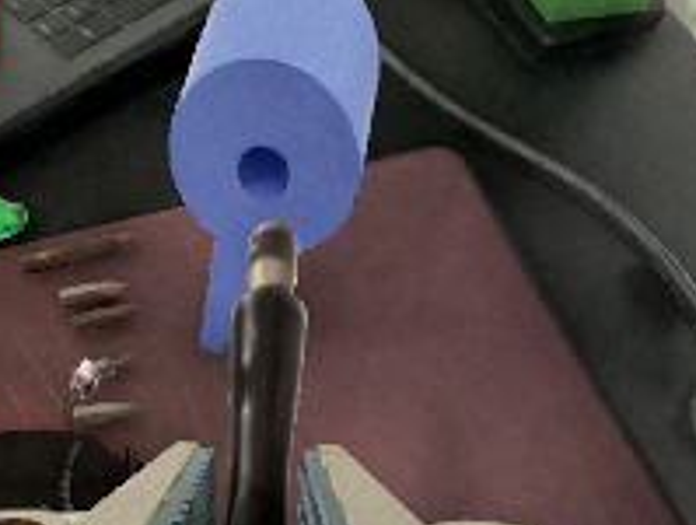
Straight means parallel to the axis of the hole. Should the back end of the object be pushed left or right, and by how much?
Left, 6°
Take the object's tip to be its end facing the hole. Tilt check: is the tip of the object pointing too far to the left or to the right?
left
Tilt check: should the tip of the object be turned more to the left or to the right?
right
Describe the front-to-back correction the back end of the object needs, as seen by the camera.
Leaning away from the camera
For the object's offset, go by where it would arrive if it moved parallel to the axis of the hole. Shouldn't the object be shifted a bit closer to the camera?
No
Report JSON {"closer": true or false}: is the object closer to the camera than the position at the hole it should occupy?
{"closer": true}
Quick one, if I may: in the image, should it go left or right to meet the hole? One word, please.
left
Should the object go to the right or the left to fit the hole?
It should go to the left.
